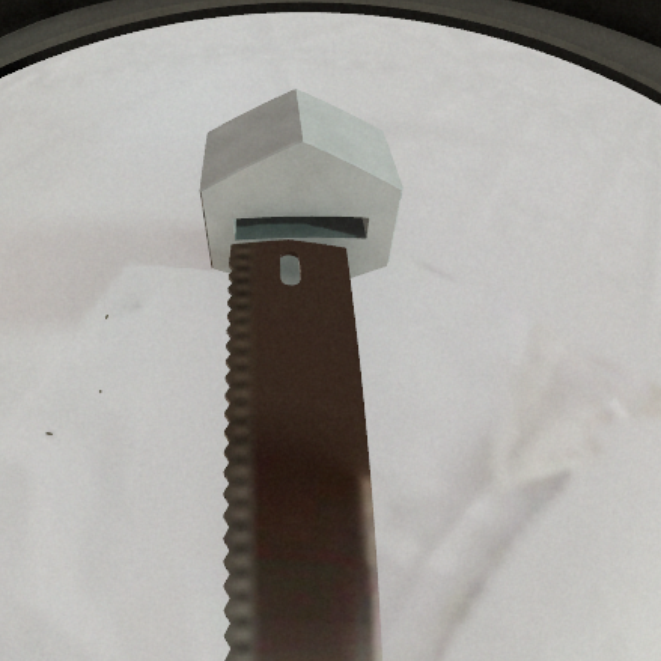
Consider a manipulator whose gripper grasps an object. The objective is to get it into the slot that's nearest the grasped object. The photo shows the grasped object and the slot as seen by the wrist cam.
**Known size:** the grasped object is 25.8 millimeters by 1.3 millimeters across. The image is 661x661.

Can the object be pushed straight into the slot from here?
No. Tilt the object's rear end 3 deg towards the camera, pivoting on its leading end. Roll it 4 deg counterclockwise, as seen from its rear end. Move the object 3 mm right and 2 mm away from the camera. Then slide it straight in.
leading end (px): (288, 241)
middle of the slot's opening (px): (301, 227)
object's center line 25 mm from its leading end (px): (291, 314)
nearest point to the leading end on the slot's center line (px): (303, 247)
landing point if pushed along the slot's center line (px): (287, 221)
